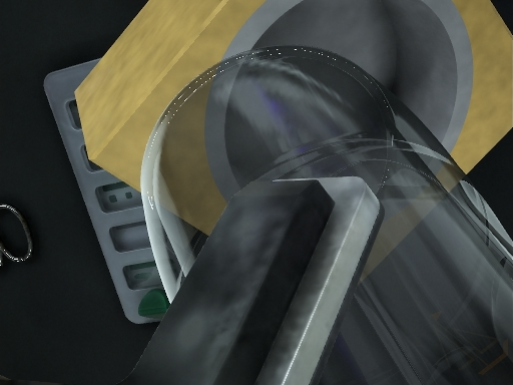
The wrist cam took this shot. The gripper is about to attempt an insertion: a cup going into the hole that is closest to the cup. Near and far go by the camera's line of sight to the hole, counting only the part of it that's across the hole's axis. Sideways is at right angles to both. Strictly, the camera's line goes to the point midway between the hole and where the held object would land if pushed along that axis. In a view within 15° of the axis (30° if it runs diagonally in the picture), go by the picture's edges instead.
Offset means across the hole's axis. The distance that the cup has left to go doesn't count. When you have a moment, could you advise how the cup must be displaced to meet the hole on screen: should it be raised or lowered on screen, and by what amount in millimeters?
Raised, 27.5 mm
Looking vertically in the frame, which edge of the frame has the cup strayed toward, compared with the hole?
The bottom edge
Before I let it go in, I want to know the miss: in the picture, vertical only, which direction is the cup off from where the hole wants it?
Down
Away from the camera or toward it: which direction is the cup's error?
Toward the camera.
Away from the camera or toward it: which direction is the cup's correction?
Away from the camera.
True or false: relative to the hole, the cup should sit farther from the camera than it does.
True
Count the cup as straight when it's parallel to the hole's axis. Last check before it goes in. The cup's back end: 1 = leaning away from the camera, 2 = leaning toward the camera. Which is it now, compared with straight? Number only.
2
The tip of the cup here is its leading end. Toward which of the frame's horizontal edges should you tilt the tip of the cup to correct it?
Toward the bottom edge
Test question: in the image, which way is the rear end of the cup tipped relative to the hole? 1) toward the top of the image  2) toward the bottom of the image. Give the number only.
2
